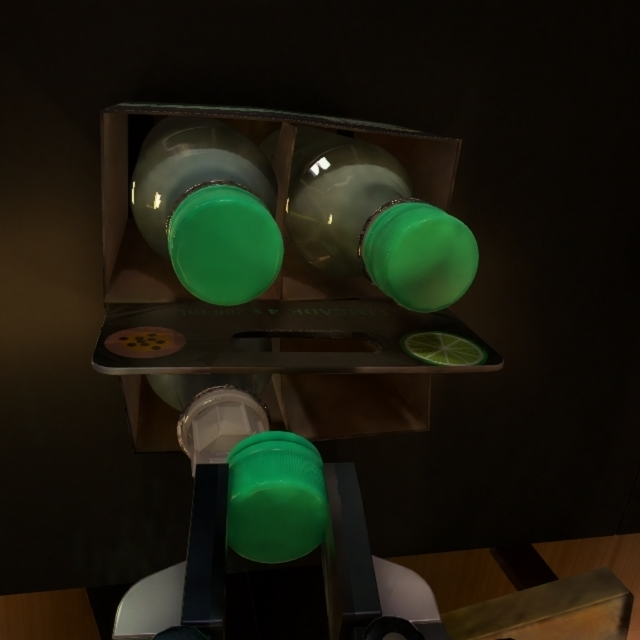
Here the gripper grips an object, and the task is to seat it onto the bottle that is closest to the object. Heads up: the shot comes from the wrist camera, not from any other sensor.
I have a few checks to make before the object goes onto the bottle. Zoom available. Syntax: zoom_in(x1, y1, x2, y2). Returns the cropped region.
zoom_in(180, 340, 420, 580)
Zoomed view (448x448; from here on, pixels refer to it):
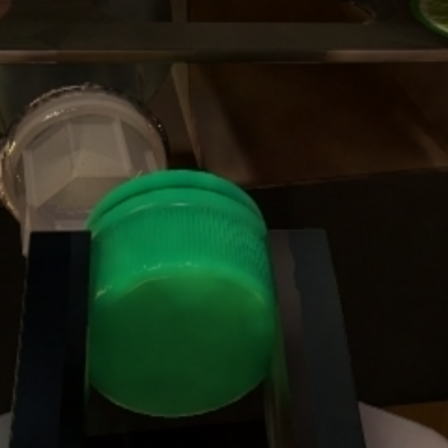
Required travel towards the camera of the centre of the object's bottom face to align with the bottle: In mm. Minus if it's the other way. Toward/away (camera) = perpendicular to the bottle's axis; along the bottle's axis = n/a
-0.6
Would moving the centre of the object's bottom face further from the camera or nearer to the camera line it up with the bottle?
Further
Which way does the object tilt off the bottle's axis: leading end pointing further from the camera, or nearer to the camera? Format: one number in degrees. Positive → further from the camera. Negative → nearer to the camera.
-4
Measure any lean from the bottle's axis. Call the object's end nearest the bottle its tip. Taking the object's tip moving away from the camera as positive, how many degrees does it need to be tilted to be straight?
4°
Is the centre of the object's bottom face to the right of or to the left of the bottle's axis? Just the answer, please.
Right
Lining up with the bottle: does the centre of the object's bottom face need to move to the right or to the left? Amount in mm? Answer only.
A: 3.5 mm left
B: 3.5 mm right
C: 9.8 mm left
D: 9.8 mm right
C
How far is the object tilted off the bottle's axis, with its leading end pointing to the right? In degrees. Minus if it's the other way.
8
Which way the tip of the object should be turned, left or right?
It should be turned to the left.
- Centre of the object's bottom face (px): (174, 243)
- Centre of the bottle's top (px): (96, 228)
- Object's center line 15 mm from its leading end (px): (180, 327)
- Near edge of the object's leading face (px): (157, 170)
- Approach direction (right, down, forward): [-0.25, -0.36, 0.90]
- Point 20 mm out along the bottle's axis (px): (113, 322)
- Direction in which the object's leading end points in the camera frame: [-0.12, -0.45, 0.88]
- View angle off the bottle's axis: 35 deg
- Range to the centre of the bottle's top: 15.9 cm
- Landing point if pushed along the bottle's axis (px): (163, 205)
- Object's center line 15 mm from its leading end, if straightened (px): (195, 316)
